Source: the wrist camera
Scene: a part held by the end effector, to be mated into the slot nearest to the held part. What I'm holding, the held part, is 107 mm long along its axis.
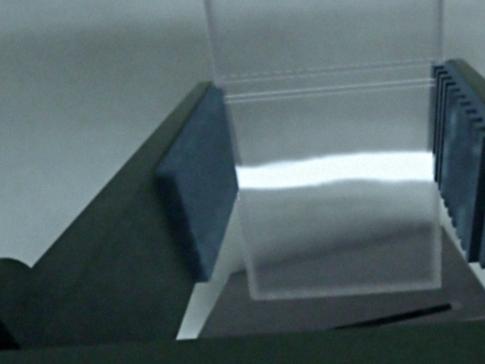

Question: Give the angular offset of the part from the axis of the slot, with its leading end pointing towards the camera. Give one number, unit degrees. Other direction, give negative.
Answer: -2.2
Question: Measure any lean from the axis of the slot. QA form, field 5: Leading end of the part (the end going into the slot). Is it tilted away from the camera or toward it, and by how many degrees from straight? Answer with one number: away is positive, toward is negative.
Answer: 2.2°
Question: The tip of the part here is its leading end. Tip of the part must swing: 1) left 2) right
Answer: 2
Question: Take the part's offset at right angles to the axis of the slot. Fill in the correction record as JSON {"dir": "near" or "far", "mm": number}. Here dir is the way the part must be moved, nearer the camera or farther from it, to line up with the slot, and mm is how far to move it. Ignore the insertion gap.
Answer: {"dir": "near", "mm": 7}
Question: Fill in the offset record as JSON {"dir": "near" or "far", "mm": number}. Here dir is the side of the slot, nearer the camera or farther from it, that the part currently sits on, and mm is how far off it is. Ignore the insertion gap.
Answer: {"dir": "far", "mm": 7}
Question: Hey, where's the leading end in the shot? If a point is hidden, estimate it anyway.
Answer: (345, 294)
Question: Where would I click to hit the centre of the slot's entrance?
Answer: (351, 327)
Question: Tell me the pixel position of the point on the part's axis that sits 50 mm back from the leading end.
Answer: (330, 98)
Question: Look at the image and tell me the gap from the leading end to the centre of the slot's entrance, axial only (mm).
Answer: 7 mm
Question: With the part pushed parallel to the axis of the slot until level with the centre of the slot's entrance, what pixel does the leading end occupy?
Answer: (350, 315)
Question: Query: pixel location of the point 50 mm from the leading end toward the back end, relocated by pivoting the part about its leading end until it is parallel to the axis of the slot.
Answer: (294, 104)
